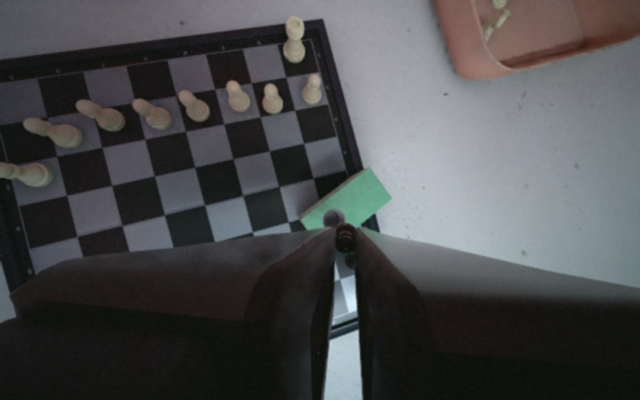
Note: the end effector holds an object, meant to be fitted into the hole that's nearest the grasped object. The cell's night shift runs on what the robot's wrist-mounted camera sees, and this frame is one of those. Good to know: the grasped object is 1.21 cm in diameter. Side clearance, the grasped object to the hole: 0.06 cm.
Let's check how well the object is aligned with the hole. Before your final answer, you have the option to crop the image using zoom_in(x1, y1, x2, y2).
zoom_in(290, 180, 390, 280)
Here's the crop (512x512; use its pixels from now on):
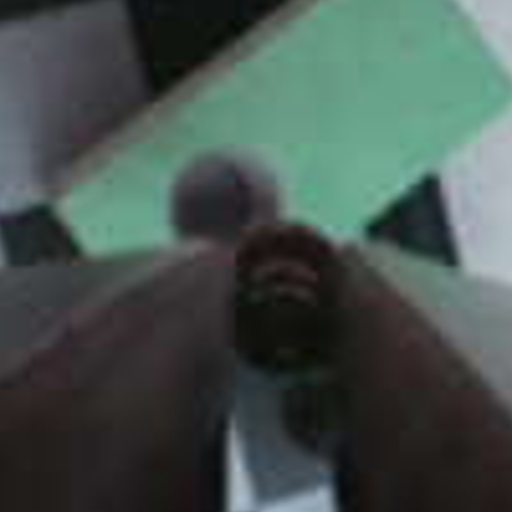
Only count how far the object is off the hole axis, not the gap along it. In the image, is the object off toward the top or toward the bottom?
Bottom
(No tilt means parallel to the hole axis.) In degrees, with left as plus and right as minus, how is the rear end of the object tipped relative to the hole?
+15.0°
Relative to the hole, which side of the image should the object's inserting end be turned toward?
Left
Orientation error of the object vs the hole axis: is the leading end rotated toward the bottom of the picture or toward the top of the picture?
up
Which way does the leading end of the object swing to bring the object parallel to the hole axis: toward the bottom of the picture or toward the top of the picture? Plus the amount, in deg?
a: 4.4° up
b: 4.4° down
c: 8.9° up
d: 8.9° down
b
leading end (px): (282, 281)
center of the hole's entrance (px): (226, 208)
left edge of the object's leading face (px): (219, 279)
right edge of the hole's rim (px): (279, 208)
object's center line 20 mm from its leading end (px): (283, 334)
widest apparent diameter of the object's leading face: 129 px
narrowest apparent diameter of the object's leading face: 125 px
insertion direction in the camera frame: [-0.15, 0.04, 0.99]
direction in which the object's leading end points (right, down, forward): [0.12, -0.04, 0.99]
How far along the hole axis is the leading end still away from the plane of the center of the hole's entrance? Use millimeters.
Hard to tell when looking along the axis: about 23 to 37 mm. A side view would help.
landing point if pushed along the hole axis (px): (223, 253)
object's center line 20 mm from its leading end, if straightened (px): (351, 314)
